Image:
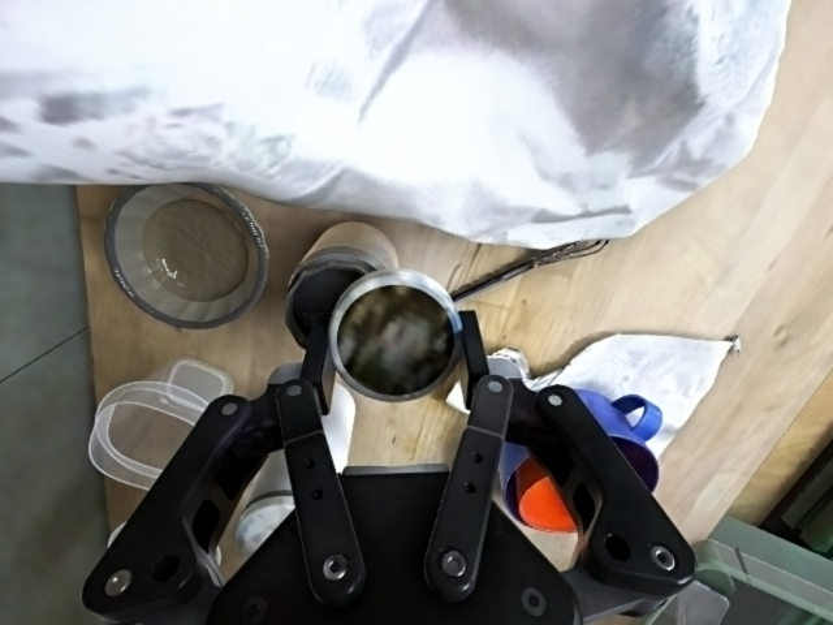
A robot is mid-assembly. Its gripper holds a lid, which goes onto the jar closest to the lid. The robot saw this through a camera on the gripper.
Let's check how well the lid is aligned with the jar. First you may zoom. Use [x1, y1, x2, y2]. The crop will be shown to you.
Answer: [230, 150, 620, 540]
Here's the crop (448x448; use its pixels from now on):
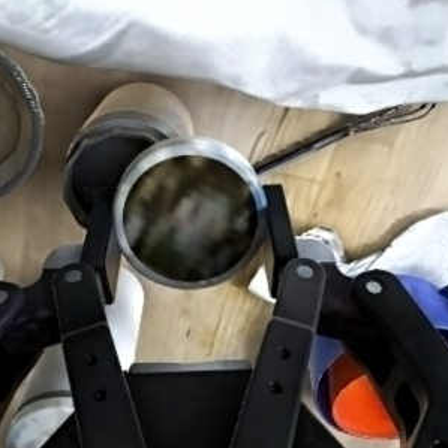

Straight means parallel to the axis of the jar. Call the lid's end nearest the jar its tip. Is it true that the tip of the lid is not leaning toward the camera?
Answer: Yes

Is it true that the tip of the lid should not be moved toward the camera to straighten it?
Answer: No

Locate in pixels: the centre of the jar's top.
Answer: [125, 191]

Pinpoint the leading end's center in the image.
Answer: [190, 208]

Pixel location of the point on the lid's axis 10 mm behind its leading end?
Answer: [191, 219]

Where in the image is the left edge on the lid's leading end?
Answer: [114, 198]

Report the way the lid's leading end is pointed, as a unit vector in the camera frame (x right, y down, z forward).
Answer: [-0.07, -0.32, 0.95]

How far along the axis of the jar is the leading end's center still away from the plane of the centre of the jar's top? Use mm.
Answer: 15 mm
